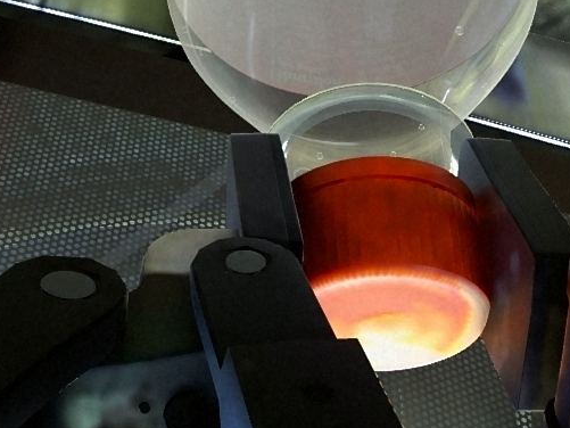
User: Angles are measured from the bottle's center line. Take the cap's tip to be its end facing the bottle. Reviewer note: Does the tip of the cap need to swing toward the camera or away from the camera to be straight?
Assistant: The tip needs to swing 11.0° away from the camera.
